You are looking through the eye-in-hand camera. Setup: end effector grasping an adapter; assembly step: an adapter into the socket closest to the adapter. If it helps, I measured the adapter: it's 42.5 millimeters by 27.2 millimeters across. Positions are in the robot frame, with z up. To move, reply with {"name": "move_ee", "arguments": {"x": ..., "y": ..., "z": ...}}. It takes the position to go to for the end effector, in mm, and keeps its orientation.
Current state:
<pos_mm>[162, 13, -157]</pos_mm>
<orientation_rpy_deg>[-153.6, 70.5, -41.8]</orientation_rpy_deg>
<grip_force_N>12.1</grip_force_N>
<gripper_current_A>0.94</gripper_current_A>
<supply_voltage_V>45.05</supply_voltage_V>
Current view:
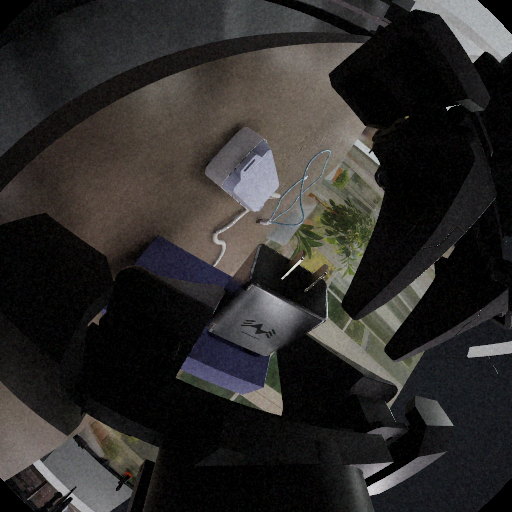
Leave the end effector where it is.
{"name": "move_ee", "arguments": {"x": 162, "y": 13, "z": -157}}
